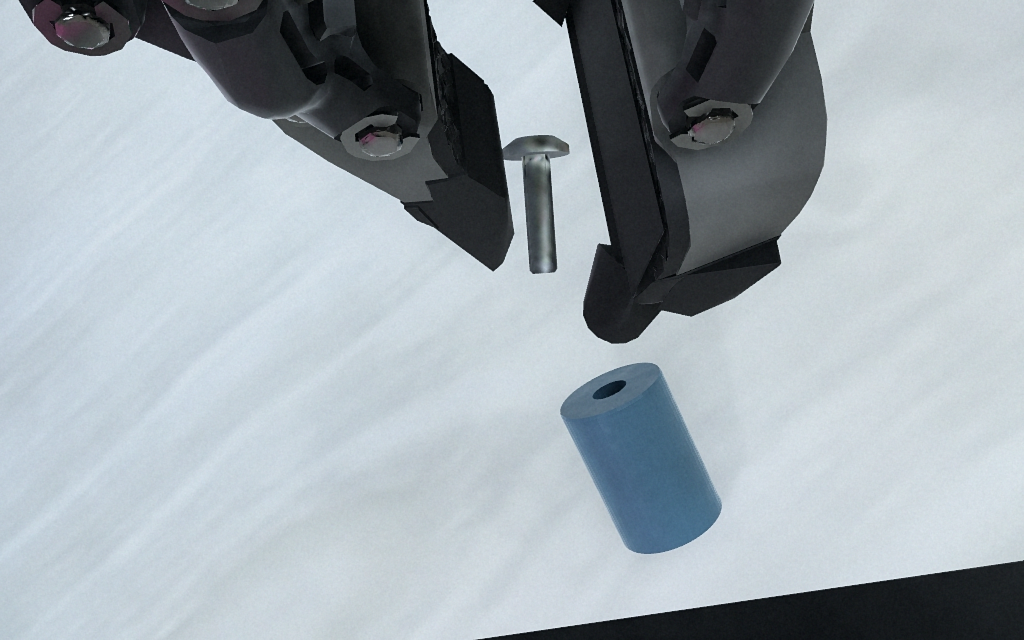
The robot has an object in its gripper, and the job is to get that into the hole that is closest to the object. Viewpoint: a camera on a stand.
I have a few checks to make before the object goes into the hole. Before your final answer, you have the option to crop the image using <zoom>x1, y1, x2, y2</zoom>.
<zoom>300, 50, 690, 440</zoom>
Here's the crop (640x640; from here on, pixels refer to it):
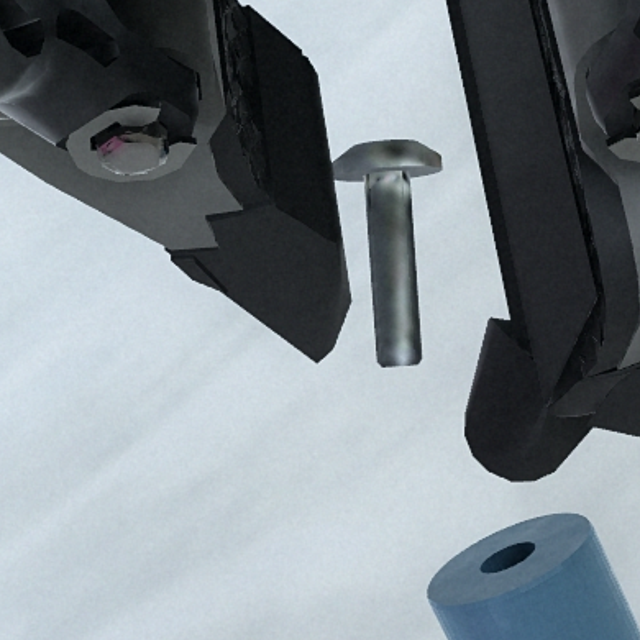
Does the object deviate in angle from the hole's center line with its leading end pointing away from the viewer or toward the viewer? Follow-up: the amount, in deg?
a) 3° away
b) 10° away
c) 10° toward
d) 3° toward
c
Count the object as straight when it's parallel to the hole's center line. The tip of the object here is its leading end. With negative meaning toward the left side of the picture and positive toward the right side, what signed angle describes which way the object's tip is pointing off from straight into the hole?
-21°
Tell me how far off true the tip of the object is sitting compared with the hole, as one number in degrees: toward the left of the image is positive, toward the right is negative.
21°
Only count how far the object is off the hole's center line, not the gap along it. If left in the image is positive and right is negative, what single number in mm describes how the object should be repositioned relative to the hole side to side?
-1.6 mm
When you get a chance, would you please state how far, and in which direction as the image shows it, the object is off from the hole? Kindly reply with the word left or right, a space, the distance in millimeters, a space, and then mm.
left 1.6 mm
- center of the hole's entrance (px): (507, 557)
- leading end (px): (400, 366)
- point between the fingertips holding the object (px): (408, 266)
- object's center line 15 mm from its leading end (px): (390, 221)
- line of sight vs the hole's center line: 71°
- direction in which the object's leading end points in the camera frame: [0.07, 1.00, 0.06]
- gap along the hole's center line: 23.8 mm
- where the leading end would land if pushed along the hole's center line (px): (493, 561)
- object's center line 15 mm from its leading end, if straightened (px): (337, 235)
